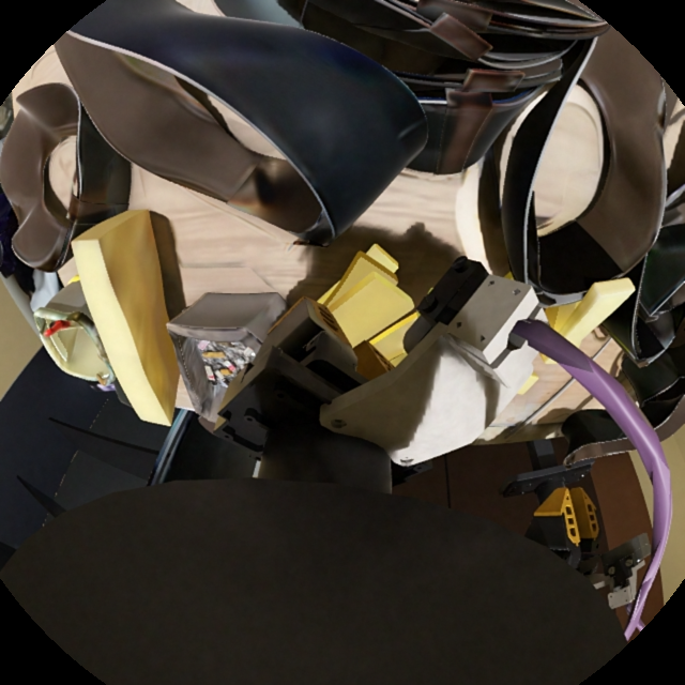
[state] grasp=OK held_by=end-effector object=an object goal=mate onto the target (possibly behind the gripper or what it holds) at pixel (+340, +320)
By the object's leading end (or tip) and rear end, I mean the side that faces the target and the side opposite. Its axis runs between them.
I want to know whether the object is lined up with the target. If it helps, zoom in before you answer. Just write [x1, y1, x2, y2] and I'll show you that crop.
[240, 200, 460, 420]
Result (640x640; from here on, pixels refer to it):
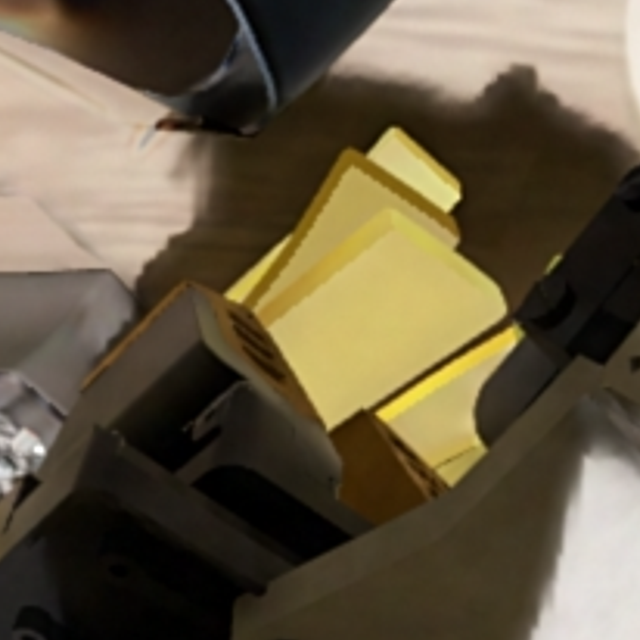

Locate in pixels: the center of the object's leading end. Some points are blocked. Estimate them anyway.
(291, 362)

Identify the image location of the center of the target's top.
(292, 350)

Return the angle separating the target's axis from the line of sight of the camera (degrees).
37

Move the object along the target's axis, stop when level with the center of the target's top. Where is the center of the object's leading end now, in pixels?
(294, 341)

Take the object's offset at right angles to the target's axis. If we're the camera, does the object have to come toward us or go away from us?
away from us

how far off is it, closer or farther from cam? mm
closer, 2.8 mm

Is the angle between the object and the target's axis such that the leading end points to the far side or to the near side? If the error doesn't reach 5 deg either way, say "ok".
ok

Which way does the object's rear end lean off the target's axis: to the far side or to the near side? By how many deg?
1 deg to the far side
